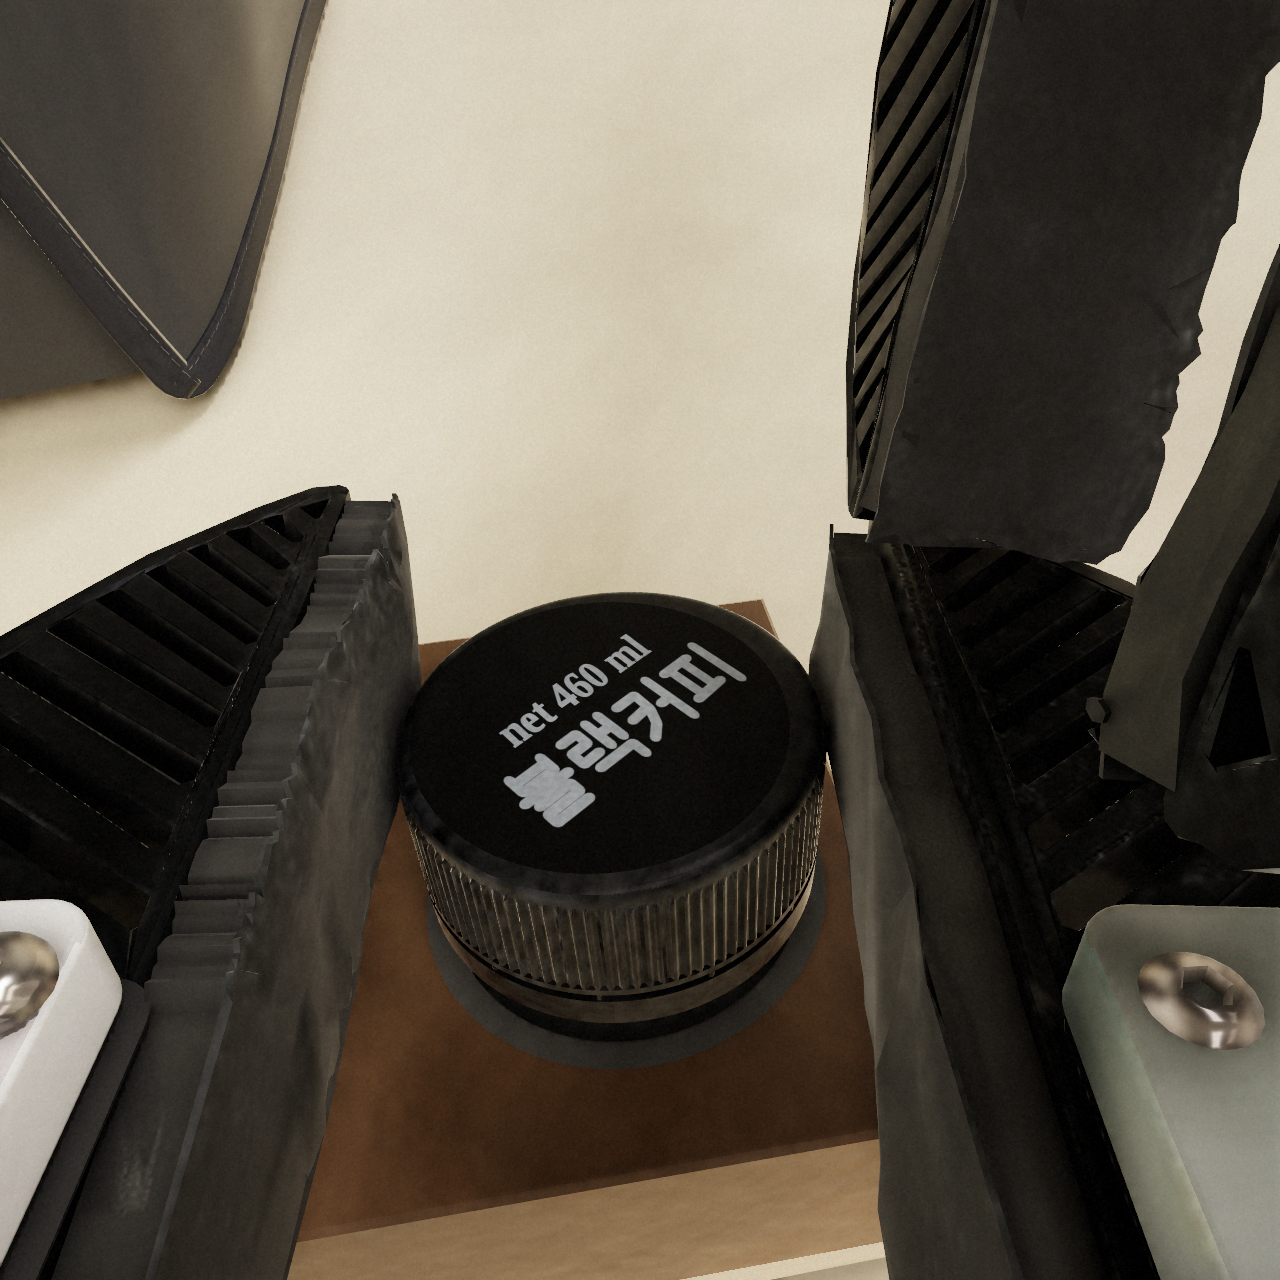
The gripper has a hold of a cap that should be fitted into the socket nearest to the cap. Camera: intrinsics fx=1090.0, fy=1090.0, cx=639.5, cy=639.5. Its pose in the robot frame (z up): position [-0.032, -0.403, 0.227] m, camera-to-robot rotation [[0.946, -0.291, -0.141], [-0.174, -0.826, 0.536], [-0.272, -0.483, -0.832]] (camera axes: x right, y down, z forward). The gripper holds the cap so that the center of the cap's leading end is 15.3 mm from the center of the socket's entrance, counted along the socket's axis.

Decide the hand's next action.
Shift the cap 7.7 mm further from the camera. Then push it straight in.
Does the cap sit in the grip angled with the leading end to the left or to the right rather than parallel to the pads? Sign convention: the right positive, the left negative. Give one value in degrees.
2
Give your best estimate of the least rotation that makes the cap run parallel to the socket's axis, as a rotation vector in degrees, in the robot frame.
[-1, 0, 0]
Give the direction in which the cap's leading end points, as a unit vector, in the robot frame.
[-0.28, -0.28, -0.92]
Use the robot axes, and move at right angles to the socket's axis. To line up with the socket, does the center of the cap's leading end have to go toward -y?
No
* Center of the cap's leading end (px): [622, 850]
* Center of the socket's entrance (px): [627, 882]
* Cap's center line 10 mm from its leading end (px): [618, 785]
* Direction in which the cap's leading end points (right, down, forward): [0.04, 0.76, 0.65]
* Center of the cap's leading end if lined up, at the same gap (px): [619, 795]
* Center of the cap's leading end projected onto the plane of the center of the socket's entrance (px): [630, 937]
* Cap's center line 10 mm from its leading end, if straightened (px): [617, 784]
